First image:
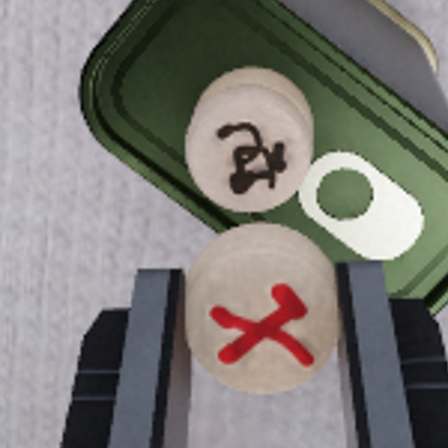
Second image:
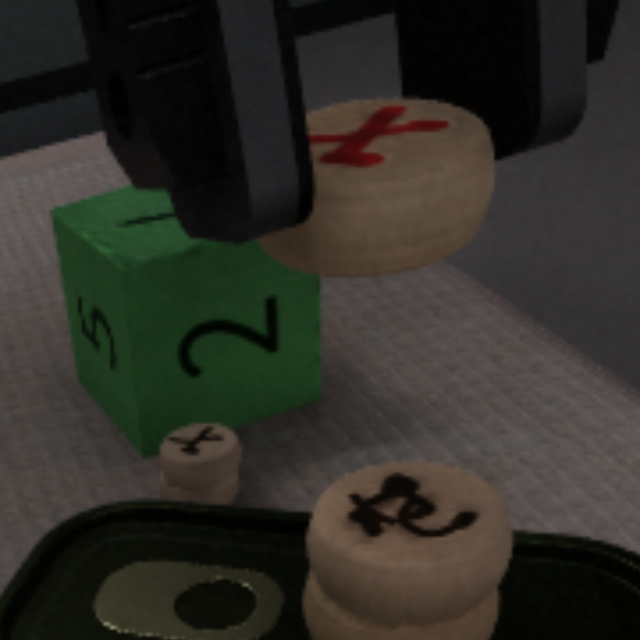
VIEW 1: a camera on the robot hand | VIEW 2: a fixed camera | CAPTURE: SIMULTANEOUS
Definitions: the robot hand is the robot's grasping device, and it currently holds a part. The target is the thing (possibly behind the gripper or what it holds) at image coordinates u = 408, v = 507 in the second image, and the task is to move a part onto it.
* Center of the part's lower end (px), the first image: (262,289)
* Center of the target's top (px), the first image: (248,159)
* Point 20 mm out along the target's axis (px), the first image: (246,211)
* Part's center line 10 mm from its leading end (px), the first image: (261,324)
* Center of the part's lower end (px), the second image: (366,231)
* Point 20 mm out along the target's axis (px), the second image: (413,360)
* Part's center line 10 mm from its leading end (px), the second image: (370,137)
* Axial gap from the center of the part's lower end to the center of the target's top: 3.39 cm
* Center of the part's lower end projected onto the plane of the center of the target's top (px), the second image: (364,491)
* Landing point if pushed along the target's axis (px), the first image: (263,187)
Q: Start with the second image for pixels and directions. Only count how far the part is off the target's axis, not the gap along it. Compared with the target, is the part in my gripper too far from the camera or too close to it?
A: It's too far from the camera.
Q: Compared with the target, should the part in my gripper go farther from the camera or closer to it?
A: It should go closer to the camera.
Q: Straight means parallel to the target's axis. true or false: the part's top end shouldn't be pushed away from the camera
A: false
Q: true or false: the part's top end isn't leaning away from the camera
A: true
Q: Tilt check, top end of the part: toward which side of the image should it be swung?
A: Left
